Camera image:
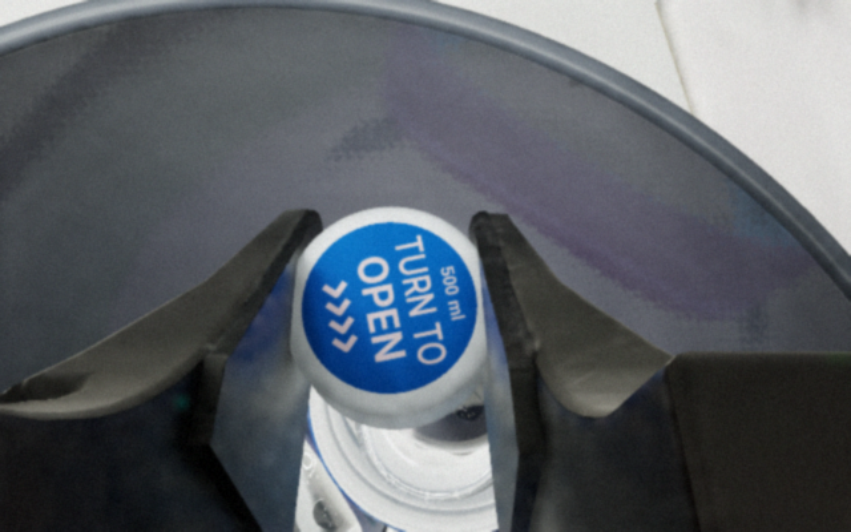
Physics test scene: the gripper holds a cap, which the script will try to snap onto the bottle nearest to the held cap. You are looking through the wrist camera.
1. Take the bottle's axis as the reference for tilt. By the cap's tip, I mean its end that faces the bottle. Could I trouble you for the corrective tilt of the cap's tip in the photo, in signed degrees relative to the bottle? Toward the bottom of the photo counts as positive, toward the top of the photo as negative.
-12°
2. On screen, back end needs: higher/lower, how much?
Lower, 12°
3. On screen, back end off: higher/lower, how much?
Higher, 12°
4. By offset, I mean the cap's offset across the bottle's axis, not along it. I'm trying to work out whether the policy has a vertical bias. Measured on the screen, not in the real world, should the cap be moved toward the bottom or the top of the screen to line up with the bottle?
Bottom
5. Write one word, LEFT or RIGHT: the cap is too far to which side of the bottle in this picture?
LEFT
